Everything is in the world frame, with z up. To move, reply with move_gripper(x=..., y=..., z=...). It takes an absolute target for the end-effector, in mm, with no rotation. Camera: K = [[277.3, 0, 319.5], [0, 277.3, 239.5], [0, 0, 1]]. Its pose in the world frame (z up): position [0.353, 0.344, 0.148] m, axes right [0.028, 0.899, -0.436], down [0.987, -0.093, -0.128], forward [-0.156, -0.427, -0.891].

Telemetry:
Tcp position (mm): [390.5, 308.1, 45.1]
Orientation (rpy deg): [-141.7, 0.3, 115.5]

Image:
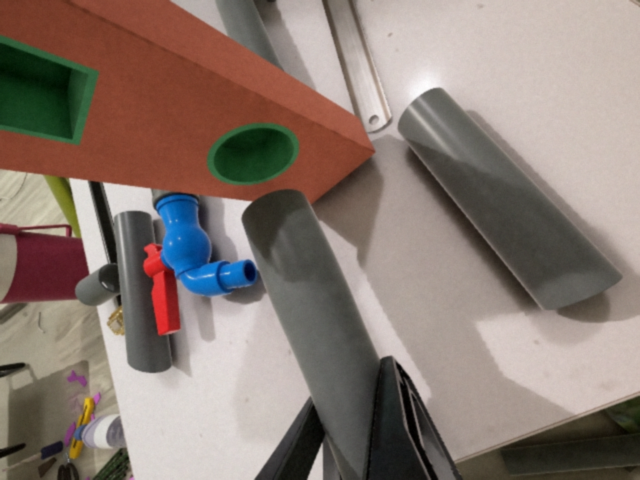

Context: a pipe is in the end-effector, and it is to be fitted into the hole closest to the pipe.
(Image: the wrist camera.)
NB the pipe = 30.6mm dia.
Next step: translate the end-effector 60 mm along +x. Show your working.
Now at [390.5, 308.1, 45.1]
Move by [60.0, 0.0, 0.0]
x: 390.5 + 60.0 = 450.5
y: 308.1 + 0.0 = 308.1
z: 45.1 + 0.0 = 45.1
Answer: move_gripper(x=450.5, y=308.1, z=45.1)
